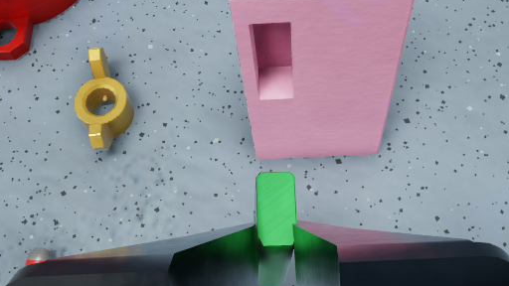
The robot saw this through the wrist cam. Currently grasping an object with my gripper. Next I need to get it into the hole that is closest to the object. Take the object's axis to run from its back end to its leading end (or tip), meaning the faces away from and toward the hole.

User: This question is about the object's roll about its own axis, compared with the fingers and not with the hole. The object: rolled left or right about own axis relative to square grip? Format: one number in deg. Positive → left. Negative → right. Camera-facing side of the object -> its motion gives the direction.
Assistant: -6

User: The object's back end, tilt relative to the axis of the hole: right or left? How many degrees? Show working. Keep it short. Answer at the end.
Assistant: Leading end at x=271, y=199
20 mm back along its center line: x=273, y=270
If it were straight, that would be at x=274, y=270
The difference has a component of 0.1 px left
At about 3.67 px/mm, that's 0.1 / 3.67 = 0.0 mm
Its back end leans asin(0.0 / 20) = 0° that way
Final answer: 0 deg

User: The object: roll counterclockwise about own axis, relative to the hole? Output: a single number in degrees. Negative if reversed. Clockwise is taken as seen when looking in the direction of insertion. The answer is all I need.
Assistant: -5

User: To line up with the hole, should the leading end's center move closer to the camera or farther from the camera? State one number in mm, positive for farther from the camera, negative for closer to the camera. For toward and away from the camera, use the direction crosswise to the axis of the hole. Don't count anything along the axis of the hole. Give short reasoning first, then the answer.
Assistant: Leading end at x=271, y=199, hole at x=273, y=64
Gap along the axis ≈ 43.3 mm
Pushed straight in, it lands at x=267, y=66
Its miss has a component of 1.8 px farther from the camera
Scale that way ≈ 1.54 px/mm
Offset = 1.8 / 1.54 = 1.2 mm
Final answer: -1.2

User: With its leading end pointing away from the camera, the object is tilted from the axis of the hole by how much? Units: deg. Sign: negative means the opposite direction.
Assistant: 0
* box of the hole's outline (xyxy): [248, 21, 293, 99]
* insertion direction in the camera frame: [-0.03, -0.89, 0.46]
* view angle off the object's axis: 72 deg
